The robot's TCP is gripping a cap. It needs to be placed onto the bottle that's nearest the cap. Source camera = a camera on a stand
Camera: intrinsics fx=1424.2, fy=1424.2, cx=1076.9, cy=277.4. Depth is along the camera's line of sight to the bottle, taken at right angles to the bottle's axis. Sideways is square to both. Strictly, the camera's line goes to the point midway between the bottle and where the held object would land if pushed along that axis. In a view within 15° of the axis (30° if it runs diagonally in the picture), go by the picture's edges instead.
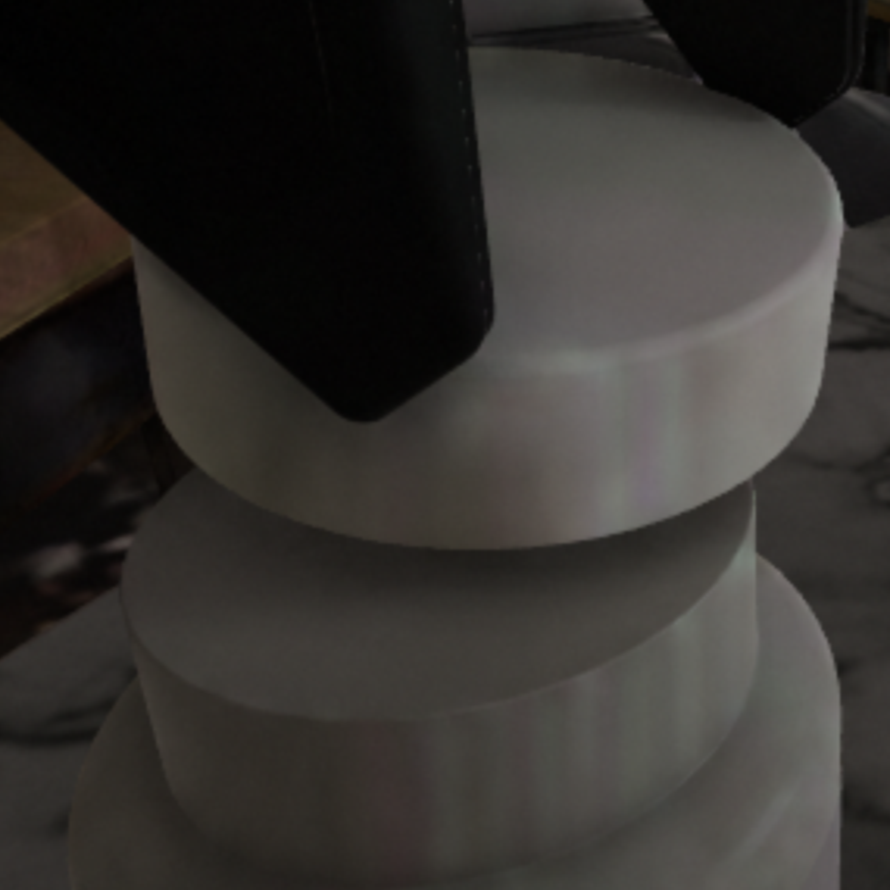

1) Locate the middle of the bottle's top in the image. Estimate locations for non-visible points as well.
(457, 510)

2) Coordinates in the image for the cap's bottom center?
(513, 346)

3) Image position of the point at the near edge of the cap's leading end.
(543, 554)

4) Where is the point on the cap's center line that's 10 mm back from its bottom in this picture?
(511, 234)

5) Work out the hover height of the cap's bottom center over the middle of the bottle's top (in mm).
5.4 mm

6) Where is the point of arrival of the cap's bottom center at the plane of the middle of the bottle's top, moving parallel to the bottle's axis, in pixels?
(520, 406)

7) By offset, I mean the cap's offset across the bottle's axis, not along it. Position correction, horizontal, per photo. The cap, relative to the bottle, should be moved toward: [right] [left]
Left

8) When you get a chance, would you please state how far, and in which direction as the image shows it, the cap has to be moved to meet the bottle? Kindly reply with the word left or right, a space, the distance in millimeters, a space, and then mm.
left 5.1 mm

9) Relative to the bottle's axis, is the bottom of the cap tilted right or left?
Left

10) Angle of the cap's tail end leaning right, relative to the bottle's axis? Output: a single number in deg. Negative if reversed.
4

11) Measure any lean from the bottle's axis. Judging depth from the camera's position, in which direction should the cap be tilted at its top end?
Away from the camera's position

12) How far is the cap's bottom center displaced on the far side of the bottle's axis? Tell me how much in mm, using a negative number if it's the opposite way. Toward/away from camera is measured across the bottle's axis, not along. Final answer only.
12.6
